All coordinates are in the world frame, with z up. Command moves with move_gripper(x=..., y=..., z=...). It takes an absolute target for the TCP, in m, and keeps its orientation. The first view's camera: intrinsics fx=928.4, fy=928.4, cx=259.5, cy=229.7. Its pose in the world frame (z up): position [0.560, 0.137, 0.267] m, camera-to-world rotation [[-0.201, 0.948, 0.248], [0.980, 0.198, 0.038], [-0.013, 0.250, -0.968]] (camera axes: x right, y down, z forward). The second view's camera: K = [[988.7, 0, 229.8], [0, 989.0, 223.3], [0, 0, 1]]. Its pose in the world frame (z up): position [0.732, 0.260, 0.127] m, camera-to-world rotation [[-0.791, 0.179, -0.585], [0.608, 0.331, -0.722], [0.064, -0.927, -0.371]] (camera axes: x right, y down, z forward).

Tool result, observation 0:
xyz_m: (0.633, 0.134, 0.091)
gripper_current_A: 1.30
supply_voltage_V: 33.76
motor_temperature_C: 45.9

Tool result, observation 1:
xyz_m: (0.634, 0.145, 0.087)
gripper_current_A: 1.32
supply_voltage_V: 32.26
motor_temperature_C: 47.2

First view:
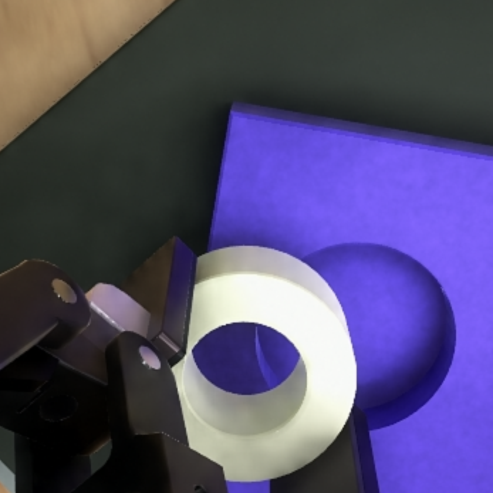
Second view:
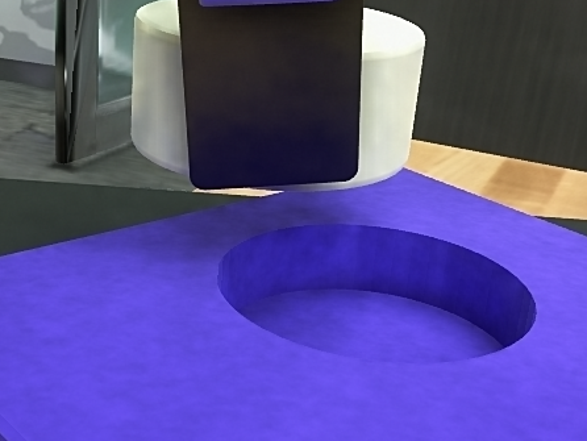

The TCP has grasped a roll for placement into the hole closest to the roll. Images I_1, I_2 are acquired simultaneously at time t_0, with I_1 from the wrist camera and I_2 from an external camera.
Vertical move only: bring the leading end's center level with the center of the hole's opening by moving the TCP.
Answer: move_gripper(x=0.634, y=0.145, z=0.073)
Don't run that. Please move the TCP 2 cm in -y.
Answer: move_gripper(x=0.634, y=0.125, z=0.087)
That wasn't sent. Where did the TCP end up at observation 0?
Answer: (0.633, 0.134, 0.091)
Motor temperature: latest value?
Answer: 47.2 C
